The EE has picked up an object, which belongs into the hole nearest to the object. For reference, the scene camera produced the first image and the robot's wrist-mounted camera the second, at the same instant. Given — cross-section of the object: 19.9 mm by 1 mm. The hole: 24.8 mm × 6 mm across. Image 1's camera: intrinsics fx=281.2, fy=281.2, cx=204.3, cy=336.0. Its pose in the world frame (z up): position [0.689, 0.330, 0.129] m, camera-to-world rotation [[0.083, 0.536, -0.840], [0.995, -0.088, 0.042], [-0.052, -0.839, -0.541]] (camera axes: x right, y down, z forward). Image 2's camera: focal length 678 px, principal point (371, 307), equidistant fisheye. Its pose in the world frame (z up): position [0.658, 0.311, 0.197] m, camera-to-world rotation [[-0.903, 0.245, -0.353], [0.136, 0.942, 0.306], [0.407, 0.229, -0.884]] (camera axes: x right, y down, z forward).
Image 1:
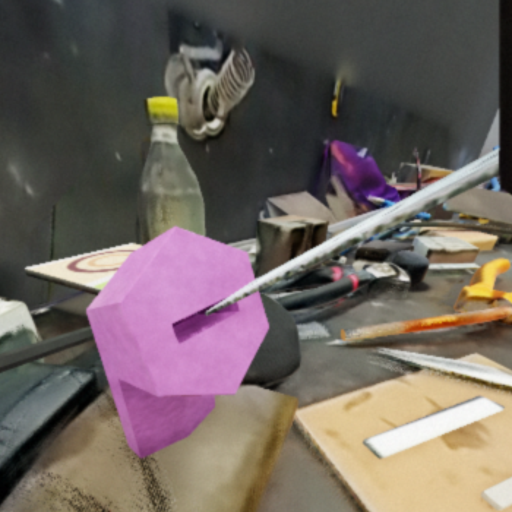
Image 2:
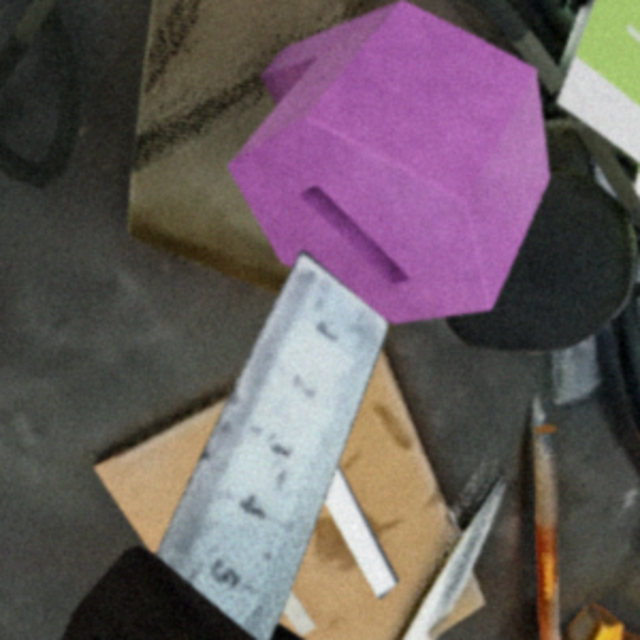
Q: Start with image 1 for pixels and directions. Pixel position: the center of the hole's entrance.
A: (208, 317)
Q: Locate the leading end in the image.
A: (230, 297)
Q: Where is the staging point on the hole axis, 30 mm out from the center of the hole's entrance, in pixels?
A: (291, 312)
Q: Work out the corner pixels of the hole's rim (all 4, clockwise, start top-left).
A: (171, 324), (234, 293), (240, 311), (178, 344)
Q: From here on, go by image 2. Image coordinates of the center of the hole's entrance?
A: (356, 237)
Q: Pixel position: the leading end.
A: (347, 285)
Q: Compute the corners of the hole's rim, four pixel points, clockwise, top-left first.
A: (298, 193), (317, 184), (412, 280), (391, 284)
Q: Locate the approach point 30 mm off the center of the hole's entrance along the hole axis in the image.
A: (269, 377)
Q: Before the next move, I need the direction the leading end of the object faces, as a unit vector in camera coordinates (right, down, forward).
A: [0.29, -0.74, 0.60]
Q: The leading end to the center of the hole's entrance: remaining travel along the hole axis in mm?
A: 11 mm
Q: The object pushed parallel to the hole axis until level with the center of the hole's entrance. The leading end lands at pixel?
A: (377, 237)
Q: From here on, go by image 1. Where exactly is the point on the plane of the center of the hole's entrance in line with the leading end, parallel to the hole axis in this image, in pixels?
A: (206, 301)
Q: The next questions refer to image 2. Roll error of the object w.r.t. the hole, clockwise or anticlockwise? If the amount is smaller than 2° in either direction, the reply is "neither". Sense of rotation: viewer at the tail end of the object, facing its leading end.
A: anticlockwise
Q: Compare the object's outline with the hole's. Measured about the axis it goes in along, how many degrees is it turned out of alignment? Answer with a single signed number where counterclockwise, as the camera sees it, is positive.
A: +6 degrees
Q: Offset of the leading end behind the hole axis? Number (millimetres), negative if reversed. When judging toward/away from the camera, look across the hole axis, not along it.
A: -4
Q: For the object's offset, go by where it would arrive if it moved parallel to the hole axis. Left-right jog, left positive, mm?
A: 3 mm
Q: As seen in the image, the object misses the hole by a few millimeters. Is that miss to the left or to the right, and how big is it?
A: To the right, 3 mm
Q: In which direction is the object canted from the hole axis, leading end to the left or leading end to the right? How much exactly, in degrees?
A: 6° left
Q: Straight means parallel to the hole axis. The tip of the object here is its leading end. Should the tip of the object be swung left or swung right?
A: It should be swung right.
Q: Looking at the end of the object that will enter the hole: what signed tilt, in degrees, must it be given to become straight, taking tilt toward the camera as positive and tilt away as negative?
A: 11°
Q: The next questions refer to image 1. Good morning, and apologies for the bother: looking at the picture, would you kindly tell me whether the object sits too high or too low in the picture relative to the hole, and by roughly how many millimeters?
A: Too high, by 5 mm
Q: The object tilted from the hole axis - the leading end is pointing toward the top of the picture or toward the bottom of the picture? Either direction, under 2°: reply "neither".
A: down
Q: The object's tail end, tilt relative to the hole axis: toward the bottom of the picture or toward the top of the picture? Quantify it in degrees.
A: 12° up
